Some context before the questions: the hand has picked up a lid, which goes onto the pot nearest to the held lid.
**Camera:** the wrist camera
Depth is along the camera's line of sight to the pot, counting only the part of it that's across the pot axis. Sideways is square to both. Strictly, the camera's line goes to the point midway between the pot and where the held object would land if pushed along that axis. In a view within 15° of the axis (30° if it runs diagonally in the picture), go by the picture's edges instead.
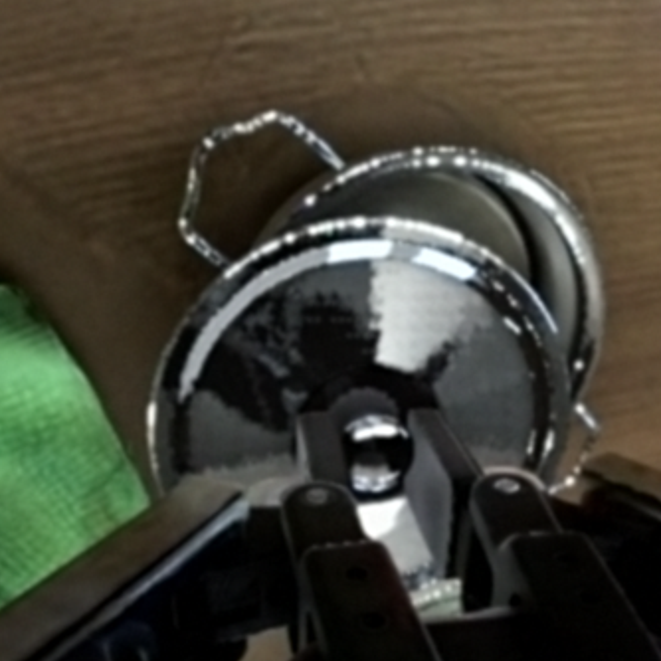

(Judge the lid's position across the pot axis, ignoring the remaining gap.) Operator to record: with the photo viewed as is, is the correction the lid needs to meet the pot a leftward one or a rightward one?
Rightward
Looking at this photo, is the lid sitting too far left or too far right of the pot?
It's sitting too far left.
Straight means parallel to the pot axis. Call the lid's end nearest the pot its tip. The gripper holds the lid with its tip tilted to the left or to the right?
The tip is tilted to the right.
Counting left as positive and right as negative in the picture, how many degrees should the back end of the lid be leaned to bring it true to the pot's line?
-2°
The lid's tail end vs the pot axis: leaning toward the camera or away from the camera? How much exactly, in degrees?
toward, 11°
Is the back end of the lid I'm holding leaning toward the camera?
Yes.
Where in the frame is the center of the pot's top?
(432, 354)
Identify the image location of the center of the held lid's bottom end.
(366, 433)
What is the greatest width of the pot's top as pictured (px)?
409 px
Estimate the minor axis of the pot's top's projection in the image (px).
344 px
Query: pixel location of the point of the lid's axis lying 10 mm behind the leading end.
(374, 451)
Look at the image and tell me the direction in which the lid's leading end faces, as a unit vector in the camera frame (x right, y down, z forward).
[-0.02, -0.30, 0.95]
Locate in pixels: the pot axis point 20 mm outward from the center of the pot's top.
(464, 394)
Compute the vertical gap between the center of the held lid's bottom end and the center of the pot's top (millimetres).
13 mm
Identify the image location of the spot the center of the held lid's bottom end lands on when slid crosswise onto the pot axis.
(451, 378)
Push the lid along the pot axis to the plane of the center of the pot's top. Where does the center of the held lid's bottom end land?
(352, 406)
